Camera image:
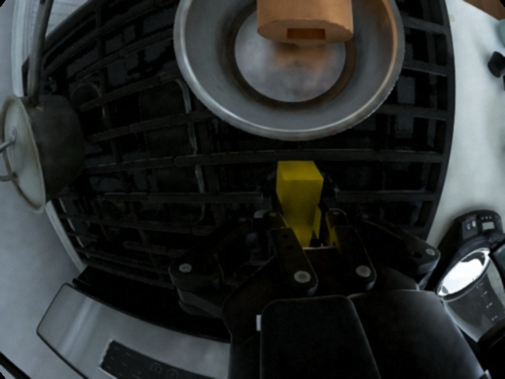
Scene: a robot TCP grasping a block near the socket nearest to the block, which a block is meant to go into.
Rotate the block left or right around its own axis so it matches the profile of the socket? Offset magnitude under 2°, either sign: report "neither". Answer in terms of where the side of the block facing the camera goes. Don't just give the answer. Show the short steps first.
Across its leading end, its midline runs from (280, 169) to (318, 168)
Matched to the socket, that would run from (280, 166) to (319, 171)
So it's rolled about 18° right
=> Left
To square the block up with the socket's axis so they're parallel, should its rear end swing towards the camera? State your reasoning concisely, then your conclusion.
If it were straight, the block would be seen about 110° from end-on
It's seen about 118° from end-on
Its rear end leans 118 - 110 = 8° away from the camera, so its leading end points towards the camera
=> Yes
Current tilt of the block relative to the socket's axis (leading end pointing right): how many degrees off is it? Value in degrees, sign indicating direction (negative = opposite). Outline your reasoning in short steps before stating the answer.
Leading end at (299, 169)
50 mm back along its center line: (292, 223)
If it were straight, that would be at (294, 228)
The difference has a component of 2.0 px left
At about 1.23 px/mm, that's 2.0 / 1.23 = 1.6 mm
Its rear end leans asin(1.6 / 50) = 2° that way, so its leading end points right
=> +2
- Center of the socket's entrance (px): (305, 34)
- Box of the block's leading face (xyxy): [277, 160, 324, 179]
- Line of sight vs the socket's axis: 74°
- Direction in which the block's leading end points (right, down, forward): [-0.01, -0.83, -0.56]
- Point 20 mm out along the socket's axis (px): (305, 59)
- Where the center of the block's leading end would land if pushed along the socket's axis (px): (302, 25)
